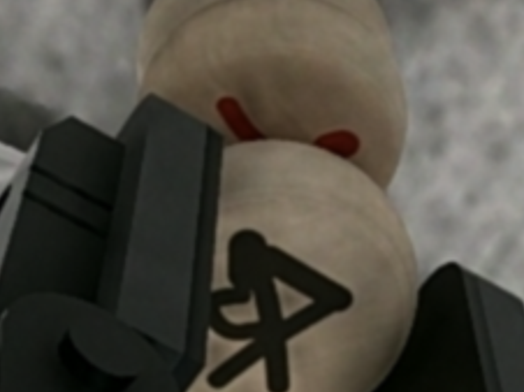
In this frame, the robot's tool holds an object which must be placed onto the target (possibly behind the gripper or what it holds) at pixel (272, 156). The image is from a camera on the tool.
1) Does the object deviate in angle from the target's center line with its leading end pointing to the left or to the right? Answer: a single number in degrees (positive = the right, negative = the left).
0

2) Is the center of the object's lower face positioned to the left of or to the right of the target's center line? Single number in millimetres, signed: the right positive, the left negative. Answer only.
-0.4

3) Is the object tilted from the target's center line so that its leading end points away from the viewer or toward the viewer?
away

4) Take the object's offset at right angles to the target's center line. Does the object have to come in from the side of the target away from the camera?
Yes

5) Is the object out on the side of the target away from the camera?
Yes
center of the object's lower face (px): (270, 252)
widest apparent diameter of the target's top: 257 px
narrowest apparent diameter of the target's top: 201 px
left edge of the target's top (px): (143, 160)
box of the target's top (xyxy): [144, 52, 400, 253]
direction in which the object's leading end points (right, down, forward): [-0.02, -0.40, 0.92]
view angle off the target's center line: 38°

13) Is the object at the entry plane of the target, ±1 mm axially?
no
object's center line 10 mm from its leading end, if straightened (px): (272, 330)
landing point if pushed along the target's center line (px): (269, 203)
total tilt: 11°
